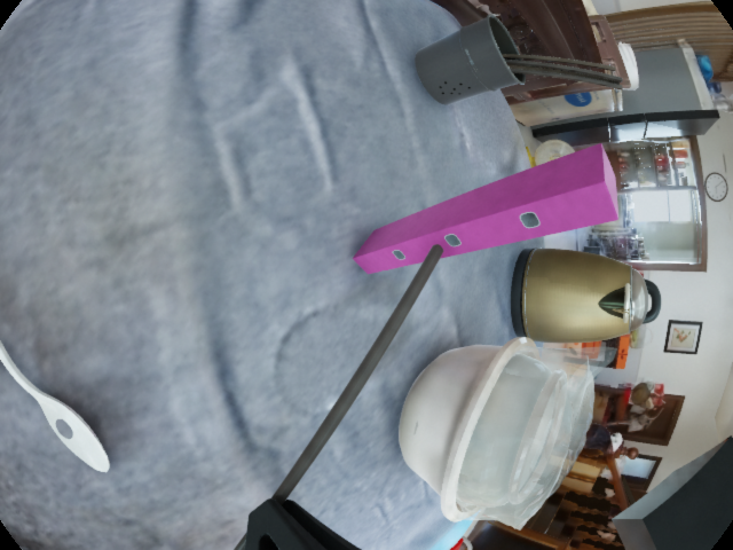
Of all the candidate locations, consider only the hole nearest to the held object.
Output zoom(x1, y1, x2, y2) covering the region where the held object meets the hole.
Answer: zoom(380, 200, 500, 320)
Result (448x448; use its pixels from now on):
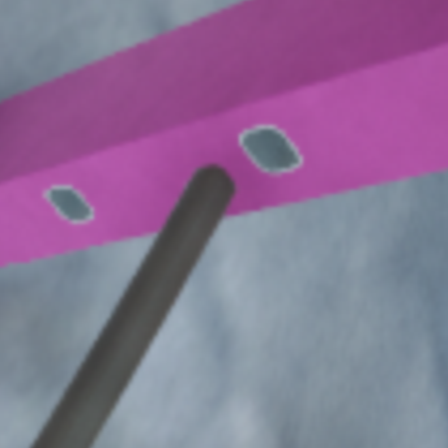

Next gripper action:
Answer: Move the held object 4.5 mm right and 2.2 mm to the near side. Then push it straight in.
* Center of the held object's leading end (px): (217, 177)
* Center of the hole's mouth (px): (270, 149)
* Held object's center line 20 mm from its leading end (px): (155, 286)
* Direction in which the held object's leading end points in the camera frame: [0.52, -0.74, 0.43]
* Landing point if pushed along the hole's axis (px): (237, 142)
